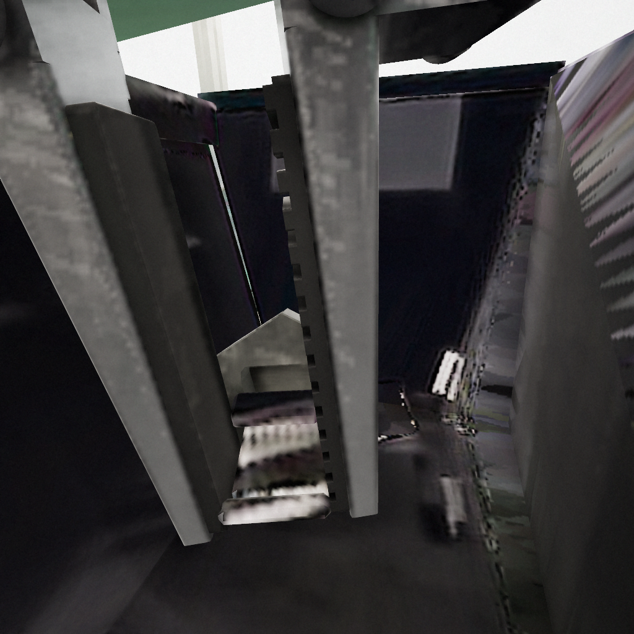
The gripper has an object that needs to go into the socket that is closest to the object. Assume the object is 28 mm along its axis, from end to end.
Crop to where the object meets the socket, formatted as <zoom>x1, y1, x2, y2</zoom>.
<zoom>170, 300, 420, 550</zoom>
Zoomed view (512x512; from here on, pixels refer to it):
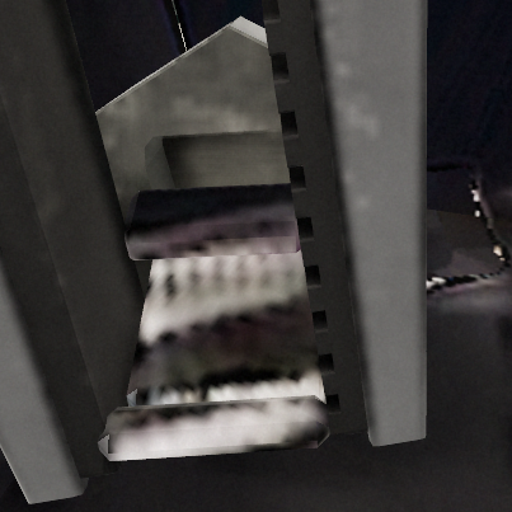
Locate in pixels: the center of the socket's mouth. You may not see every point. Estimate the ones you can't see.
[239, 191]
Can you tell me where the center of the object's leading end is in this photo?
[228, 220]
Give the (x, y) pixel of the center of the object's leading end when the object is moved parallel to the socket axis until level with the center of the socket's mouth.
[233, 191]
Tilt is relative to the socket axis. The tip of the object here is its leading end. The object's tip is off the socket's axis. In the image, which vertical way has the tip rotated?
Up
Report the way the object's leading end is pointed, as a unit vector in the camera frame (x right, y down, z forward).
[-0.03, -0.45, 0.89]
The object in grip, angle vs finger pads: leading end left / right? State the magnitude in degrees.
Right, 3 degrees
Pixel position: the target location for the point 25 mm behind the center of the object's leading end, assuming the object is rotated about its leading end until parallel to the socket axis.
[211, 315]
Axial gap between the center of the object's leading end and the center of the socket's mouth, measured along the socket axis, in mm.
Hard to tell from nearly end-on: about 9 to 20 mm. A look from the side would settle it.
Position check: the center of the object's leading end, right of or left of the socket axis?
Left
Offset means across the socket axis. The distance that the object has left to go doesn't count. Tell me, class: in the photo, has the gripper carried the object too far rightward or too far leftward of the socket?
It has carried it too far leftward.
